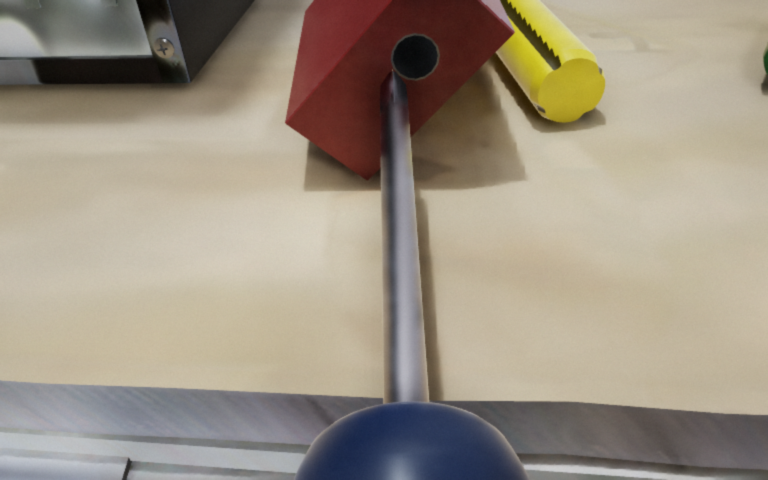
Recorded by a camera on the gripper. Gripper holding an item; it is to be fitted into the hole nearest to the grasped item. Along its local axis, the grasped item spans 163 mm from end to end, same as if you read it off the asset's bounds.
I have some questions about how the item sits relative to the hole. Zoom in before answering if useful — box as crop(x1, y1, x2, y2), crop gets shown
crop(290, 0, 470, 180)
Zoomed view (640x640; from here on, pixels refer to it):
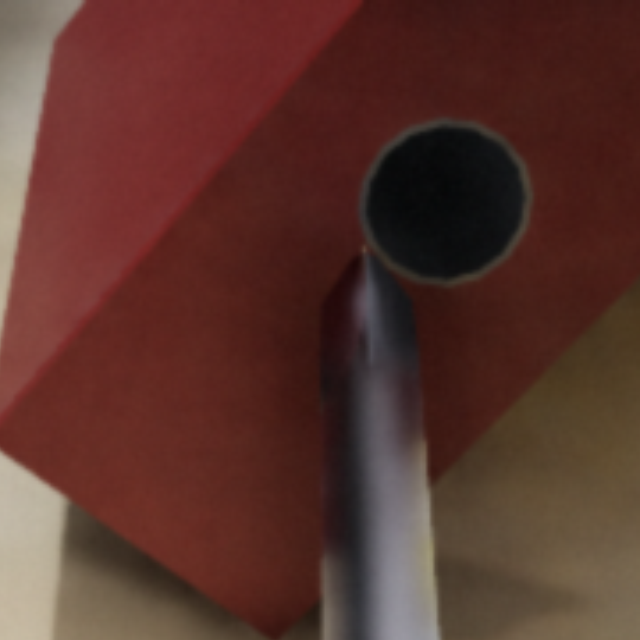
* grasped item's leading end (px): (364,256)
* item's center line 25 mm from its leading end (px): (375,551)
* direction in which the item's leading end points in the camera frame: [-0.01, -0.68, 0.74]
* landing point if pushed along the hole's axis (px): (364,248)

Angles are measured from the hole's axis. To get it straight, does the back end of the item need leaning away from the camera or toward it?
Toward the camera

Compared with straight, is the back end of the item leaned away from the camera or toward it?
Away from the camera

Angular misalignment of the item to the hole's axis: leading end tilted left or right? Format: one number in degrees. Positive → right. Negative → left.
+1.6

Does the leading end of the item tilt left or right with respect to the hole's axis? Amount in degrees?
right, 1.6°

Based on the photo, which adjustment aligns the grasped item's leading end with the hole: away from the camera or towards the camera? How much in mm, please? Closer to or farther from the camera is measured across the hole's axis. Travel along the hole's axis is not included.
towards, 2 mm

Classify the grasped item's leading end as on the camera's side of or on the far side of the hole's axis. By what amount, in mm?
far side, 2 mm

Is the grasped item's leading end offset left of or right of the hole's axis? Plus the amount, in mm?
left, 4 mm
